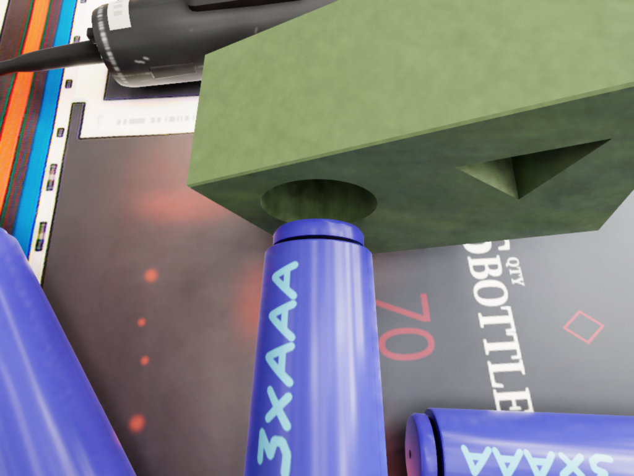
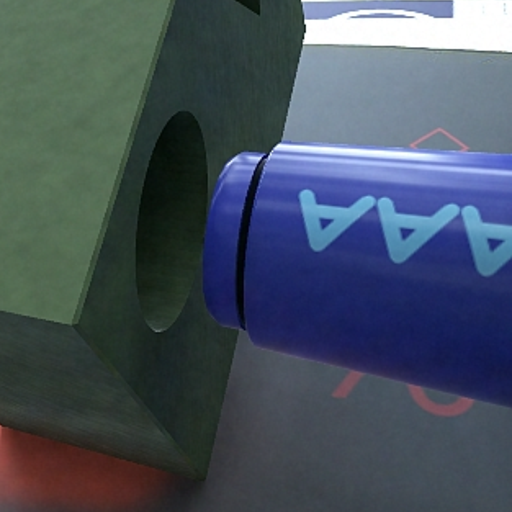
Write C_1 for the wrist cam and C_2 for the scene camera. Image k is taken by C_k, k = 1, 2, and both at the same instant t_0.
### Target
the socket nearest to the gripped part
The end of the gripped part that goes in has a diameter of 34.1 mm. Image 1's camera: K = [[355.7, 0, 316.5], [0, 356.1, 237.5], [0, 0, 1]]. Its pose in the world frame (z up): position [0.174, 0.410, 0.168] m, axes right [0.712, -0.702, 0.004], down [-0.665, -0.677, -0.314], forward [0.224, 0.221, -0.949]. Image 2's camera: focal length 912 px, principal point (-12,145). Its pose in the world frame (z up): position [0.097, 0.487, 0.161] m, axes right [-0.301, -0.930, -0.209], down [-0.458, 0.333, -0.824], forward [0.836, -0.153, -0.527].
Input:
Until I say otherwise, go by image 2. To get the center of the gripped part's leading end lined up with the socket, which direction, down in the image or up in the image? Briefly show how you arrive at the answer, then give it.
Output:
Leading end at (220,236), socket at (175,220)
Gap along the axis ≈ 7.2 mm
Pushed straight in, it lands at (176,230)
Its miss has a component of 9.1 px down in the image
Scale that way ≈ 6.16 px/mm
Offset = 9.1 / 6.16 = 1.5 mm
So: Up
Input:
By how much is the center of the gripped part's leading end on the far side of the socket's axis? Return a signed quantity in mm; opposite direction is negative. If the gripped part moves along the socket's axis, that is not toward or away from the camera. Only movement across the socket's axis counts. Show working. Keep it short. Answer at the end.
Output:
Image 2: leading end at (220,236), socket at (175,220)
Image 1: leading end at (318,230), socket at (318,206)
Let g be the gap along the axis, d the offset away from image 2's camera, and s the offset downward in image 2
s ≈ 1.5 mm
In image 2 it looks 7.3 mm out along the axis: 0.96 g + 0.3 d = 7.3
In image 1 it looks 0.0 mm across the axis (right is positive): 0.75 d - 0.66 s = 0.0
Solving: g = 7.2 mm, d = 1.3 mm
So: 1.3
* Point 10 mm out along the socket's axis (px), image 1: (318,236)
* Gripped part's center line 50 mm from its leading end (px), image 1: (316,407)
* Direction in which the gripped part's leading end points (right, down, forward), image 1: [0.01, -0.95, 0.31]
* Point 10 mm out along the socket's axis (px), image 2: (236,229)
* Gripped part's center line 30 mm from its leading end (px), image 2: (428,267)
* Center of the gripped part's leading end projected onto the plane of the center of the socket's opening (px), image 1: (318,208)
